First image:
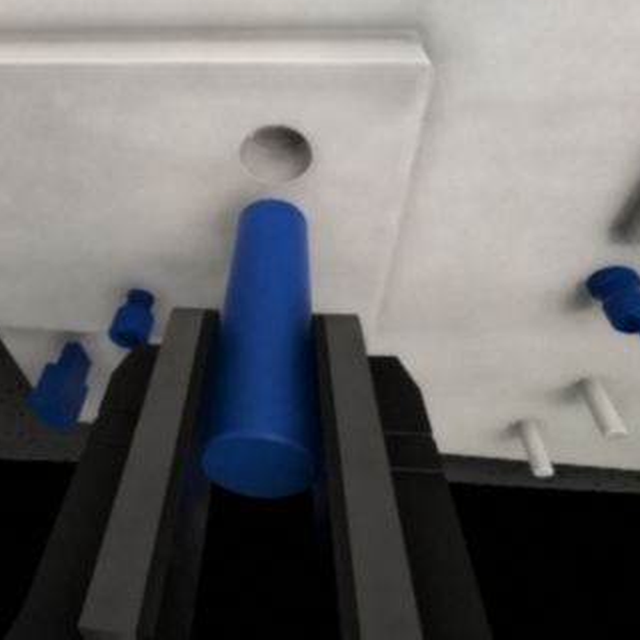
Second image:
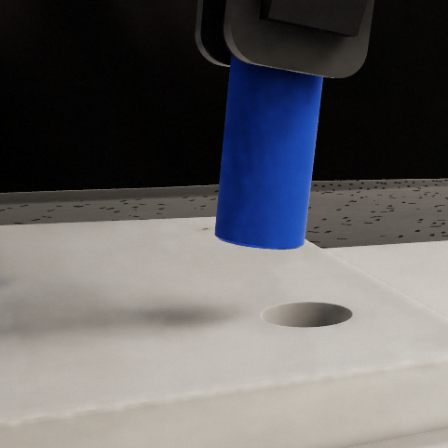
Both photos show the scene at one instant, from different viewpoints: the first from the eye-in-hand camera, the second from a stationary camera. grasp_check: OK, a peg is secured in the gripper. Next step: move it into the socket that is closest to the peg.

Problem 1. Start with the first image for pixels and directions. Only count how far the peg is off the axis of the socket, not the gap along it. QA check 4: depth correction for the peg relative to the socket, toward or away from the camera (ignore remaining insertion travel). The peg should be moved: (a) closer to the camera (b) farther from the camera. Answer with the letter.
a

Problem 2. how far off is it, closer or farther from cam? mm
farther, 8.7 mm

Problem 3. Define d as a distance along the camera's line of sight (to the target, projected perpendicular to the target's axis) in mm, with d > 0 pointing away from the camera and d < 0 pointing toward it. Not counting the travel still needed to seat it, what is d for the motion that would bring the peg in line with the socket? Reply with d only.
-8.7

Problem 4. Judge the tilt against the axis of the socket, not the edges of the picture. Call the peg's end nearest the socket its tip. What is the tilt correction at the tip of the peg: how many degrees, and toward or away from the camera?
7° toward the camera

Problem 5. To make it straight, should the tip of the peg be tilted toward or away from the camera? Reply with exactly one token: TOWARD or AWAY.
TOWARD

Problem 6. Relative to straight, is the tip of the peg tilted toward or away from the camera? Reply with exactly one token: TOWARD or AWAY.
AWAY
